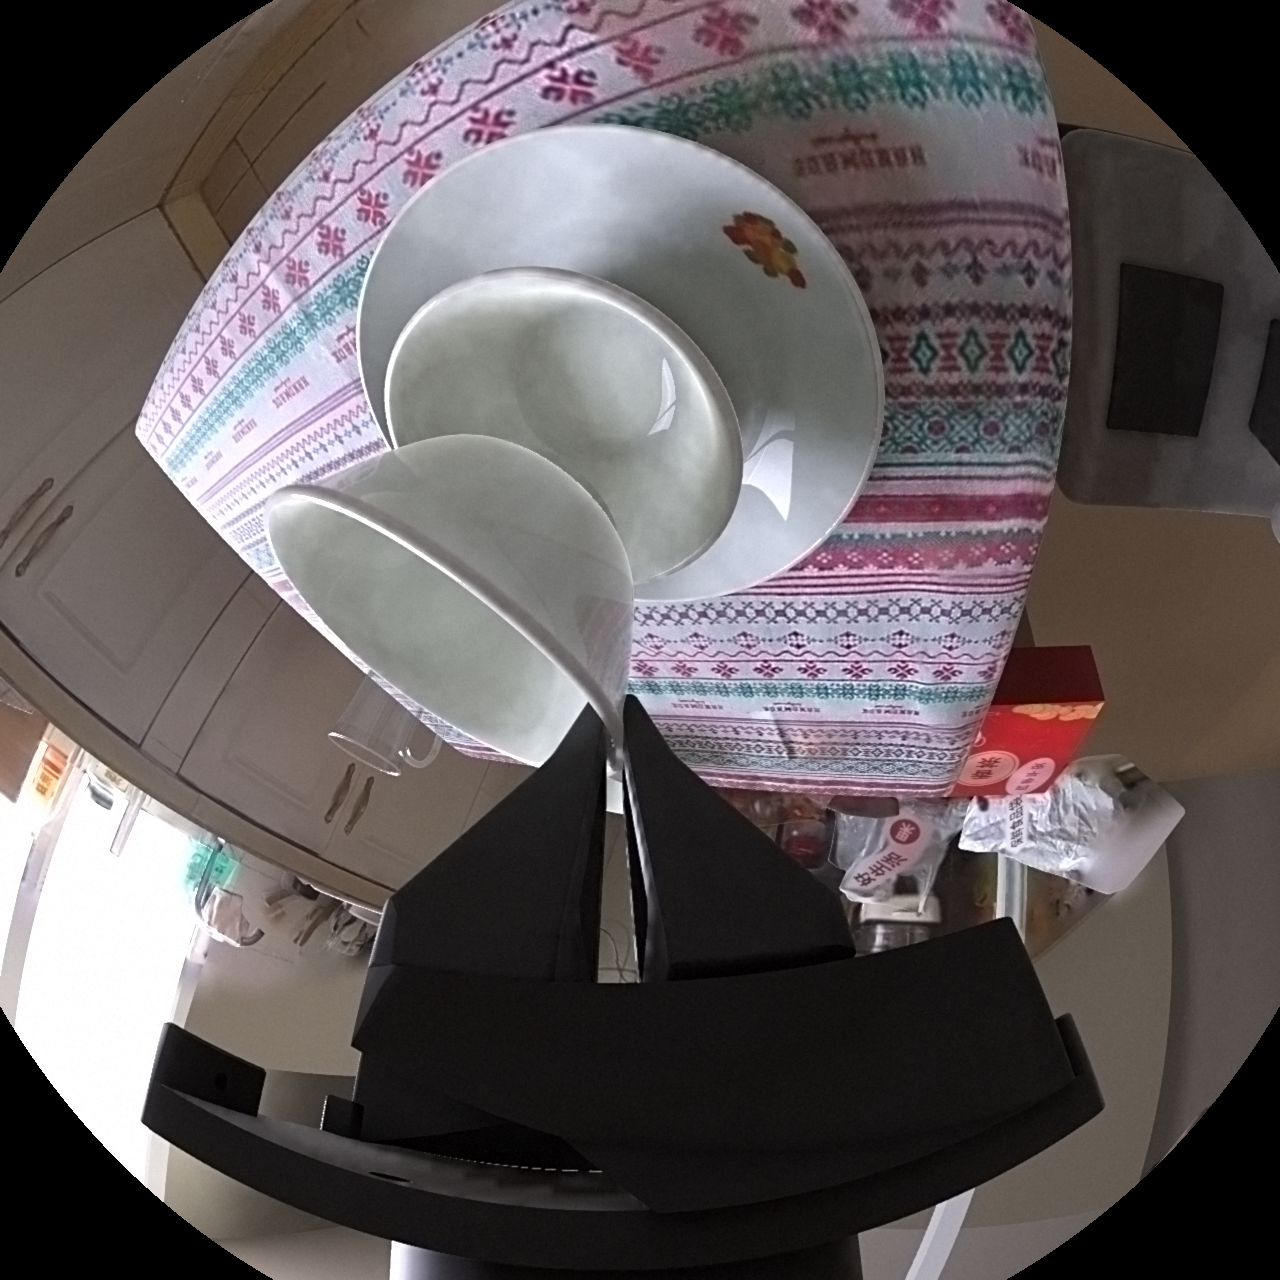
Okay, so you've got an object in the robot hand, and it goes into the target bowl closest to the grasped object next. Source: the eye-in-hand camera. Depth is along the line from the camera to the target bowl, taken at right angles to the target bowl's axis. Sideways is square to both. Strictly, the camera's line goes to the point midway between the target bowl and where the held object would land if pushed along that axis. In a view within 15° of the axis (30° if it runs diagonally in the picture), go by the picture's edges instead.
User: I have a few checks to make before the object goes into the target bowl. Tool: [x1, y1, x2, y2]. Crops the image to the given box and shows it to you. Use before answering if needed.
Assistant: [230, 40, 980, 790]
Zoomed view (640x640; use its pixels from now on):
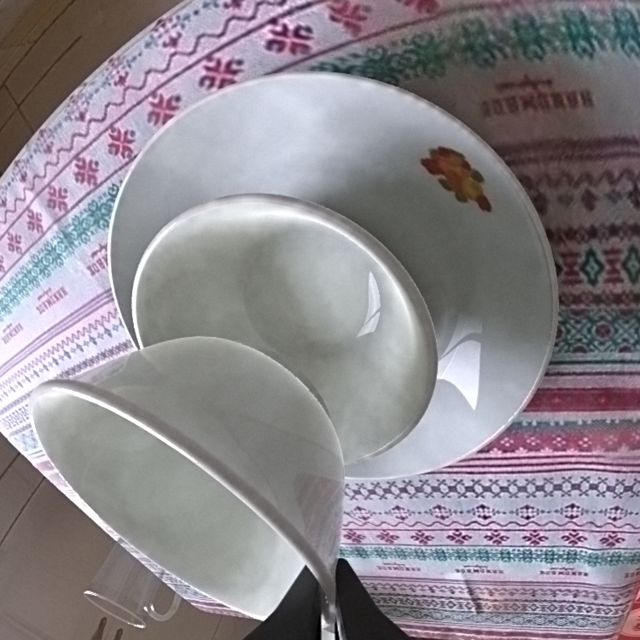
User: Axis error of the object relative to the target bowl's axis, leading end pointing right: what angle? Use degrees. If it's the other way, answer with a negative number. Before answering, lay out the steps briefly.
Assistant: Leading end at (261, 406)
50 mm back along its center line: (173, 520)
If it were straight, that would be at (195, 525)
The difference has a component of 21.3 px left
At about 3.49 px/mm, that's 21.3 / 3.49 = 6.1 mm
Its tail end leans asin(6.1 / 50) = 7° that way, so its leading end points right
Answer: 7
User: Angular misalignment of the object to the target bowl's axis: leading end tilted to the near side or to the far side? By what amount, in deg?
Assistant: 7° to the near side
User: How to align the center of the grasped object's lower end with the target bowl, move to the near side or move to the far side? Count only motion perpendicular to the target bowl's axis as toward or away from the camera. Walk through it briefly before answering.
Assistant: Leading end at (261, 406), target bowl at (267, 355)
Gap along the axis ≈ 7.1 mm
Pushed straight in, it lands at (268, 392)
Its miss has a component of 30.7 px to the far side
Scale that way ≈ 2.11 px/mm
Offset = 30.7 / 2.11 = 14.5 mm
Answer: Near side
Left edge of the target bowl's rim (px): (139, 282)
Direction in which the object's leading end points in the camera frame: [0.41, -0.77, 0.49]
